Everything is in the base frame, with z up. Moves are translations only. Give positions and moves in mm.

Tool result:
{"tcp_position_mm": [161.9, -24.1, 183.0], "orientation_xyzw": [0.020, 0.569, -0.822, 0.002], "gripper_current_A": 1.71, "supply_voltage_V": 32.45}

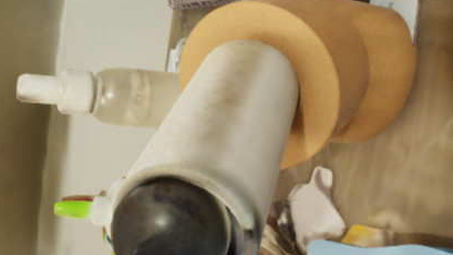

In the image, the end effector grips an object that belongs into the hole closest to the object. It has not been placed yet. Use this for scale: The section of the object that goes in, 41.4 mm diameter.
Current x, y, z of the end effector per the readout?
[161.9, -24.1, 183.0]
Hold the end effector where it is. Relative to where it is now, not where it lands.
[0.0, 0.0, 0.0]
